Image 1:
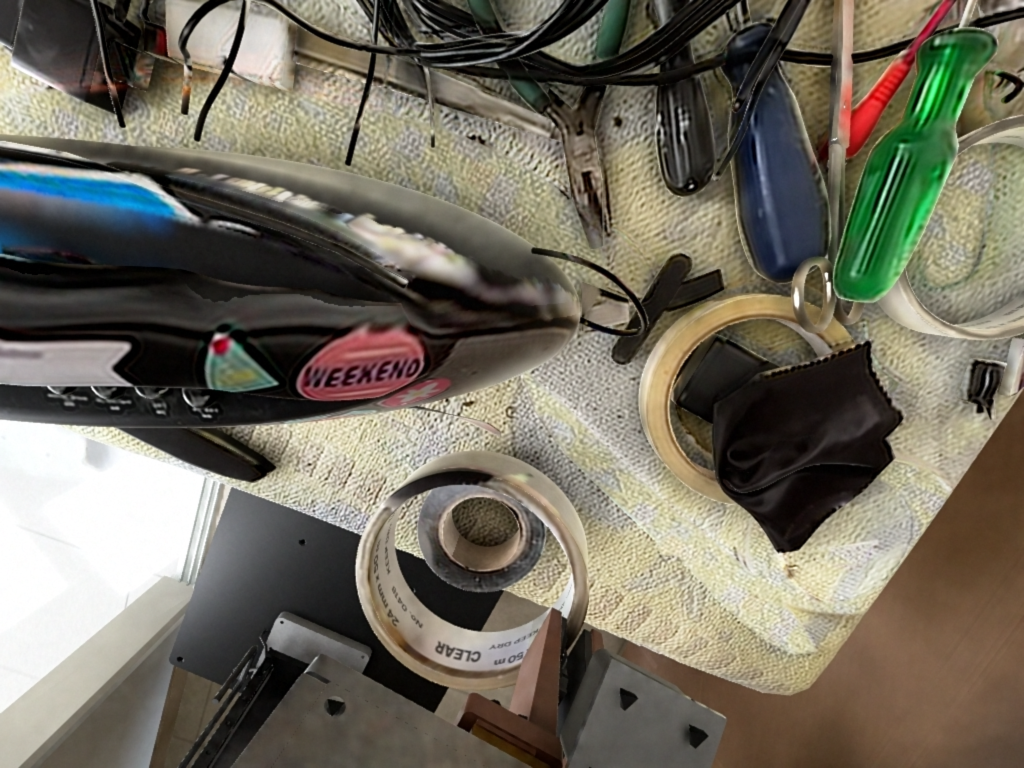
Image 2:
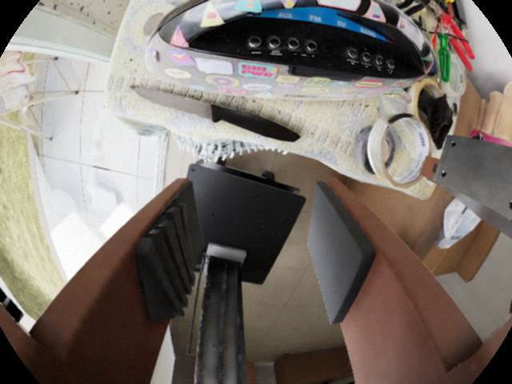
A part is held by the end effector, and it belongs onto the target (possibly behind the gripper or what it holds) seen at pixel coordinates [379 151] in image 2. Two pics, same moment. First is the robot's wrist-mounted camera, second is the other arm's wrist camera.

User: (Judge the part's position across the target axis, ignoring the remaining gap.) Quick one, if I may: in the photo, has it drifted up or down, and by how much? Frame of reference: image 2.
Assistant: Up, 13 mm
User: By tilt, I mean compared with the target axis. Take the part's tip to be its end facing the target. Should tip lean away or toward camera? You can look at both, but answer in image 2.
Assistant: toward
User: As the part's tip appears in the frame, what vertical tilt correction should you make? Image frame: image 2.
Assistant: Tip tilted up
